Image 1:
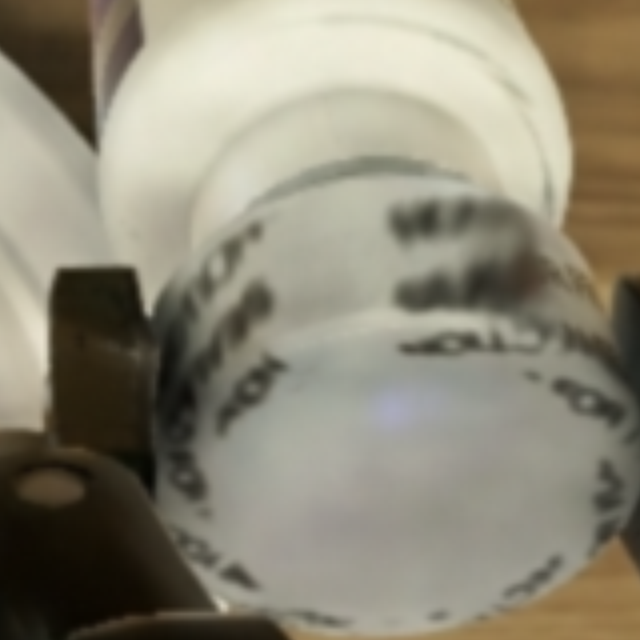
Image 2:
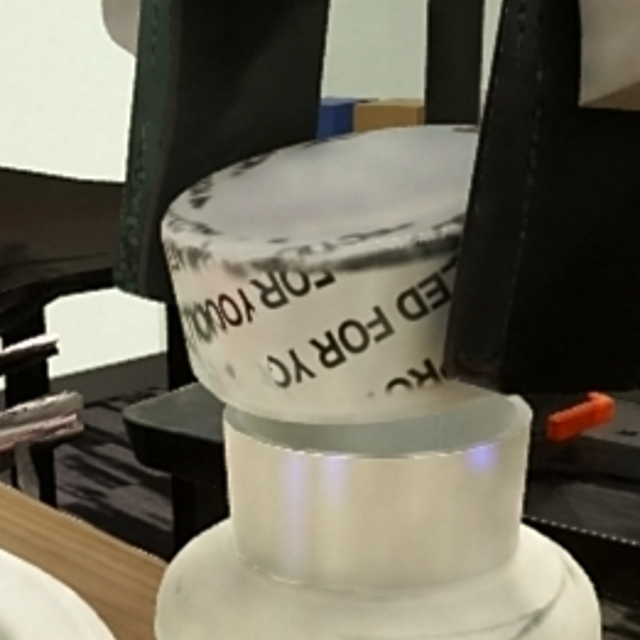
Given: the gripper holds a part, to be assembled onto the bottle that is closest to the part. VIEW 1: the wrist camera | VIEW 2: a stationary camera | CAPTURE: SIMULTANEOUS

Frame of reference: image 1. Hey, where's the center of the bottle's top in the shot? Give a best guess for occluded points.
[367, 308]

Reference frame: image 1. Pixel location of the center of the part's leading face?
[366, 329]

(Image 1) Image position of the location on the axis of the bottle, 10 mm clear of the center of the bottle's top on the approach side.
[385, 375]

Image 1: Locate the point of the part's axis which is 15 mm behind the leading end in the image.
[394, 468]

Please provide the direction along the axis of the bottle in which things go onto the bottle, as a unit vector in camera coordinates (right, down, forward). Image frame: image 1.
[0.01, -0.44, 0.90]

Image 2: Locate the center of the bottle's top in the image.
[374, 408]

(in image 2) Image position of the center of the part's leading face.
[379, 345]

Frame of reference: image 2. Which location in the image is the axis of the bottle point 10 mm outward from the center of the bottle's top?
[375, 313]

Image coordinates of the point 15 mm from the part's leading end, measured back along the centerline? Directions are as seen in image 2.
[361, 206]

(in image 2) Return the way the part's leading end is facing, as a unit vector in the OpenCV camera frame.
[0.20, 0.89, 0.42]

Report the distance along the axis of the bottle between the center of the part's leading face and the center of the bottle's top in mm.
6 mm

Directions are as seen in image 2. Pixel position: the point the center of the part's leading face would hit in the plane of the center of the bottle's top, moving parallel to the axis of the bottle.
[378, 402]

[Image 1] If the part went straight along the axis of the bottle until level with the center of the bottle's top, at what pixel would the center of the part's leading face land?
[356, 289]

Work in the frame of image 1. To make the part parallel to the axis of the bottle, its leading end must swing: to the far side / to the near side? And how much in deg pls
far side, 12°

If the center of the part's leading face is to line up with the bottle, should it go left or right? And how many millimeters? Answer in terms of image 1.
right, 1 mm

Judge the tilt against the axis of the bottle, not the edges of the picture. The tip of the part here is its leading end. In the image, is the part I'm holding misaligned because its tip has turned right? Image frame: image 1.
Yes

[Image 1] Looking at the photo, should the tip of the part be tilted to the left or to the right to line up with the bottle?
To the left.

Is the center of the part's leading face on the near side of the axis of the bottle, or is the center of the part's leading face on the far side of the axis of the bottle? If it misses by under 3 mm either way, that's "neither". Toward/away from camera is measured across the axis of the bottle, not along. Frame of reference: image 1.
neither

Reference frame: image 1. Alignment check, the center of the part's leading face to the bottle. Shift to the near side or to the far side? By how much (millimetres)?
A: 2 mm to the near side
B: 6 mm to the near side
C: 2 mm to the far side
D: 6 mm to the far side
C
